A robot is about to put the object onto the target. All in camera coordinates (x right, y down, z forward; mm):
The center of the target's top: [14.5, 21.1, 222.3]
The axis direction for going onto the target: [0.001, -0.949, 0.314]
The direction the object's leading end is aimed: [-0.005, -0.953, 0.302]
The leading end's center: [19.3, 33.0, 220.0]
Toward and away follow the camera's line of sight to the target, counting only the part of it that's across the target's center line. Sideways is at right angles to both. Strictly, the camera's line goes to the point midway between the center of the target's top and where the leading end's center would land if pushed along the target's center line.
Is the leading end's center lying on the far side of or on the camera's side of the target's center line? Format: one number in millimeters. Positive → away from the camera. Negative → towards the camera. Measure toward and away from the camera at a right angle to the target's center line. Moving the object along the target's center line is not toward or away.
2.0
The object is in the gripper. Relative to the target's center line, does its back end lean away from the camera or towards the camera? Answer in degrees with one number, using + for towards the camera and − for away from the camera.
-1
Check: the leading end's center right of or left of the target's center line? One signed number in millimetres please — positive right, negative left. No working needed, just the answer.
4.7
